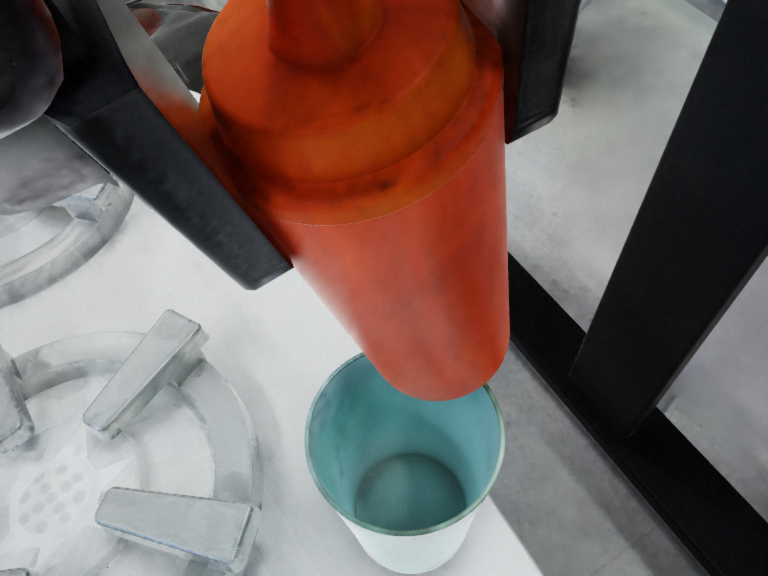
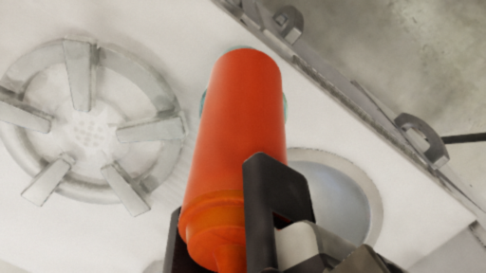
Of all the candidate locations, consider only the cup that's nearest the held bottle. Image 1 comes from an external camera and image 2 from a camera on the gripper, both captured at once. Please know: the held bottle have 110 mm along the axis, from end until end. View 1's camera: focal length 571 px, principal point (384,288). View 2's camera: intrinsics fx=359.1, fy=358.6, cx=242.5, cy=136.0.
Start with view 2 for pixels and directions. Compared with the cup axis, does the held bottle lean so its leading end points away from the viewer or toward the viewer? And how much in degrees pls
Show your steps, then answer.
Leading end at (245,79)
50 mm back along its center line: (240,153)
If it were straight, that would be at (249,126)
The difference has a component of 28.6 px away from the viewer
At about 2.39 px/mm, that's 28.6 / 2.39 = 12.0 mm
Its tail end leans asin(12.0 / 50) = 14° that way, so its leading end points toward the viewer
So: Toward, 14 degrees
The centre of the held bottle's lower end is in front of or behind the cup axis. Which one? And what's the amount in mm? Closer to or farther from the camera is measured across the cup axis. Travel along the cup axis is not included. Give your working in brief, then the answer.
View 2: leading end at (245,79), cup at (243,113)
View 1: leading end at (437,332), cup at (403,429)
Let g be the gap along the axis, d the offset away from view 2's camera, and s the offset to the right in view 2
s ≈ 2.3 mm
In view 2 it looks -16.3 mm out along the axis: 0.42 g + 0.91 d - 0.01 s = -16.3
In view 1 it looks 21.9 mm out along the axis: 0.39 g - 0.86 d - 0.34 s = 21.9
Solving: g = 9.3 mm, d = -22.2 mm
So: In front, 22.2 mm
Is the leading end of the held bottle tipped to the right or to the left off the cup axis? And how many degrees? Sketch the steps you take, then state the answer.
Leading end at (245,79)
50 mm back along its center line: (240,153)
If it were straight, that would be at (249,126)
The difference has a component of 11.0 px to the left
At about 2.73 px/mm, that's 11.0 / 2.73 = 4.0 mm
Its tail end leans asin(4.0 / 50) = 5° that way, so its leading end points to the right
So: Right, 5 degrees
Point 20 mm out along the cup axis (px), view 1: (400,390)
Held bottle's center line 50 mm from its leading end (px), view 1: (399,229)
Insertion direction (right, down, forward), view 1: [0.06, 0.60, 0.80]
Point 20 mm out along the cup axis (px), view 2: (244,130)
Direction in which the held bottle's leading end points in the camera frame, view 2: [0.05, -0.67, 0.74]
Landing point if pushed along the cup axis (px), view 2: (245,73)
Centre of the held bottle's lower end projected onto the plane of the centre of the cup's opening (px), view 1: (437,352)
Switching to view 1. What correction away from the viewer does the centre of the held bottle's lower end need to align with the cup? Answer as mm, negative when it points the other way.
-20.6
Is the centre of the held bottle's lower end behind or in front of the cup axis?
Behind
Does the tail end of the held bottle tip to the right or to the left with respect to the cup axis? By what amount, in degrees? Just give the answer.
Left, 8 degrees
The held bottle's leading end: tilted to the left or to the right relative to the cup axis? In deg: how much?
Right, 8 degrees
